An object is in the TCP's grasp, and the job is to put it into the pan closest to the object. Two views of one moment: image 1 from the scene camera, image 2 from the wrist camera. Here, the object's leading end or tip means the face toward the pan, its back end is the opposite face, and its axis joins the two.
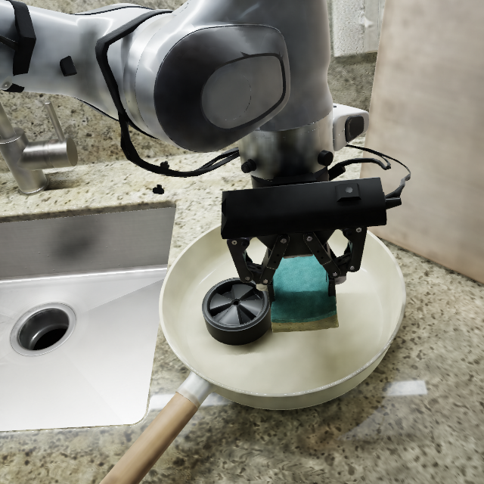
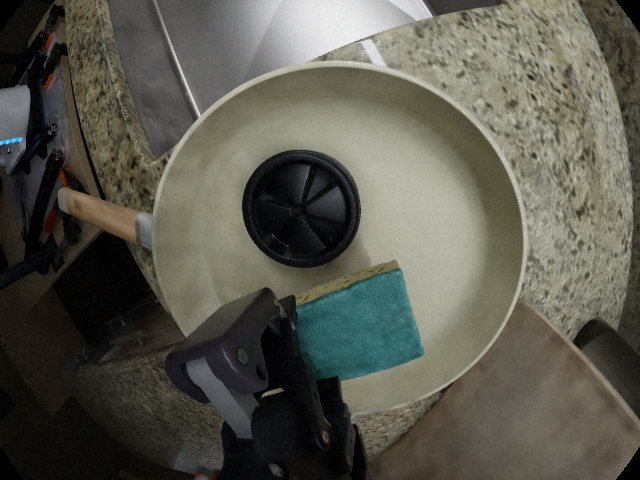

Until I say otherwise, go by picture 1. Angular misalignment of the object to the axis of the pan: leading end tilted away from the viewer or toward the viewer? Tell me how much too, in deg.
0.0°
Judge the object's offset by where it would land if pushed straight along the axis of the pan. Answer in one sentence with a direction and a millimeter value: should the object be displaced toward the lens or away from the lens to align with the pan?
It should be displaced 11.8 mm away from the lens.
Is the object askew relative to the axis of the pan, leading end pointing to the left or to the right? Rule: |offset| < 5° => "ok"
ok
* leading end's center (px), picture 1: (301, 290)
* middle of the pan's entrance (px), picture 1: (278, 286)
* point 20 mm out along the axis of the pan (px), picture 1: (277, 275)
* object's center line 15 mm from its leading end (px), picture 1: (300, 282)
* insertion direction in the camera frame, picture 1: [0.13, 0.72, 0.68]
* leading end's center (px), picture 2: (330, 328)
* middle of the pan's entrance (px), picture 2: (330, 292)
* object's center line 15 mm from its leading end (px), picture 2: (328, 342)
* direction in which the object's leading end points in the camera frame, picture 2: [0.12, -0.31, 0.94]
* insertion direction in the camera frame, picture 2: [0.12, -0.32, 0.94]
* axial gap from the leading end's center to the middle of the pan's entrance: 2.4 mm
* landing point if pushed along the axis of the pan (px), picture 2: (331, 326)
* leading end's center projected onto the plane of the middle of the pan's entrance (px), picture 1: (301, 292)
